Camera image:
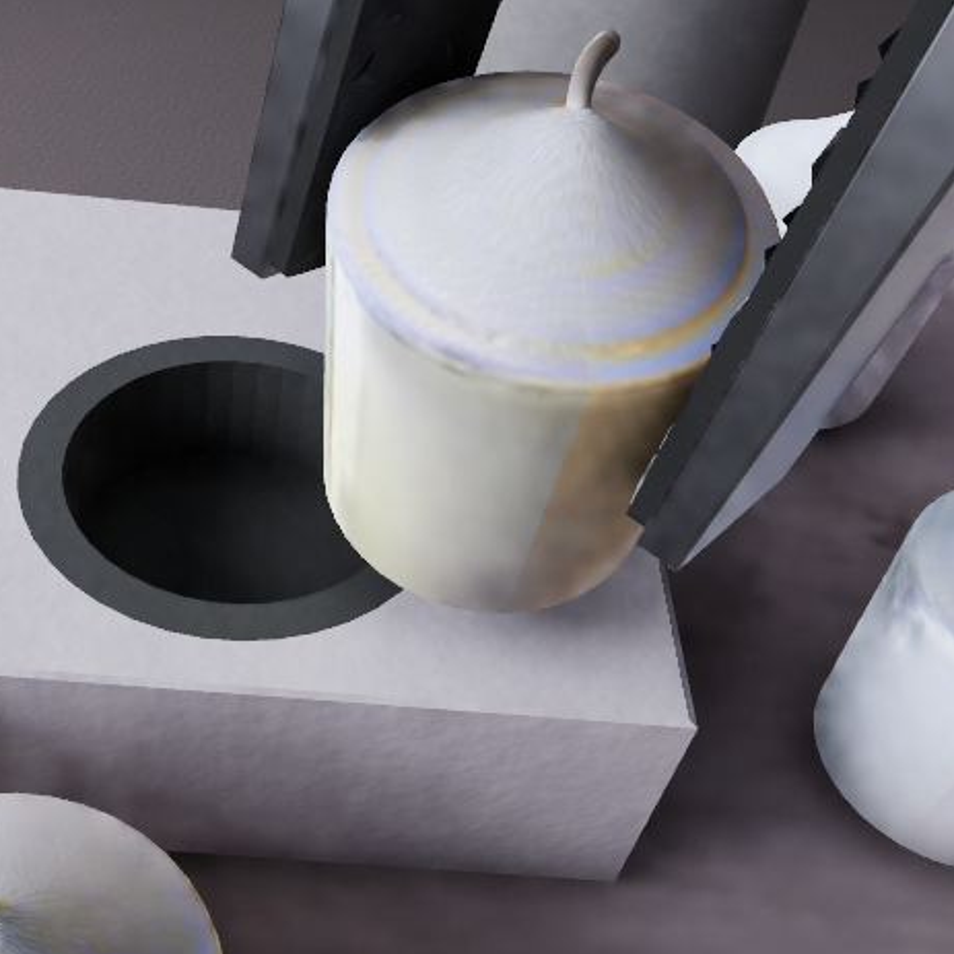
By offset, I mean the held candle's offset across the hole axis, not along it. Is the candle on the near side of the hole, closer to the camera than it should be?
Yes

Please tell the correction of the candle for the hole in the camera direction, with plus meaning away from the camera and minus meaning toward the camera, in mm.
+5.8 mm

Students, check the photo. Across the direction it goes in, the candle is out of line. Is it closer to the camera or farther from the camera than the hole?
Closer

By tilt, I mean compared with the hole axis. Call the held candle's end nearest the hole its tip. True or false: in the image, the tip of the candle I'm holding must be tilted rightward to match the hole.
False

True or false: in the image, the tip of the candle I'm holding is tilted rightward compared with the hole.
True

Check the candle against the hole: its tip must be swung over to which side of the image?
Left

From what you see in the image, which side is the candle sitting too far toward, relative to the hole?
The right

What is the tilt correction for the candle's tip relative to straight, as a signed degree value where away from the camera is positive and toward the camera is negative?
-9°

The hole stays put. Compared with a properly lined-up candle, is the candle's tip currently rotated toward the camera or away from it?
The tip is rotated 9° away from the camera.
